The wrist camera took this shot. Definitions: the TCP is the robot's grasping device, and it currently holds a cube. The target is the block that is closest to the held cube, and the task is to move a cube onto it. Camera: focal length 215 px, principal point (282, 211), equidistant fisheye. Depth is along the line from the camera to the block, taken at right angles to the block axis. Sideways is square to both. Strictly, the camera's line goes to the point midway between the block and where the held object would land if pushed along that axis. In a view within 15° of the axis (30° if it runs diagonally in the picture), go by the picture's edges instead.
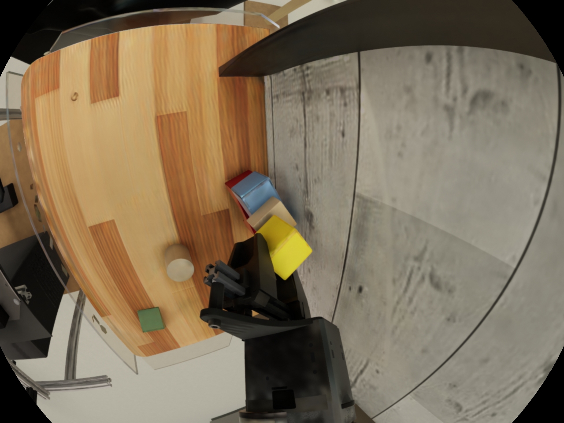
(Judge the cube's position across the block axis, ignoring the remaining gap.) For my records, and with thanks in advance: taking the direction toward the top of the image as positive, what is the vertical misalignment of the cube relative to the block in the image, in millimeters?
-11 mm
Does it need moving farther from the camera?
Yes.
